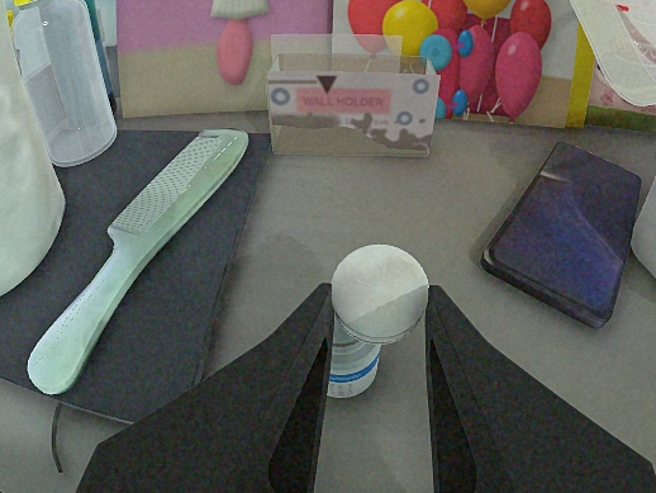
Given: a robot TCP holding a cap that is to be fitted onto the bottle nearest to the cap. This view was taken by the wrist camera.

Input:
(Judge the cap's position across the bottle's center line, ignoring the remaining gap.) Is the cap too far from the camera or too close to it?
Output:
Too close to the camera, by 1.5 mm.
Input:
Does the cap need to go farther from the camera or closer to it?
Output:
Farther from the camera, by 1.5 mm.
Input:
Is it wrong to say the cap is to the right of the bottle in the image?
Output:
No
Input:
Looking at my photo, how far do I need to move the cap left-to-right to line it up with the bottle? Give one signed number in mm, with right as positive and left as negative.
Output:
-11.7 mm
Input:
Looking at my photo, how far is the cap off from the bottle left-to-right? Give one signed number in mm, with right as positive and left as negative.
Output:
+11.7 mm
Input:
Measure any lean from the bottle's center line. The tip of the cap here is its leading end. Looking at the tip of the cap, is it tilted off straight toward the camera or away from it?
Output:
Away
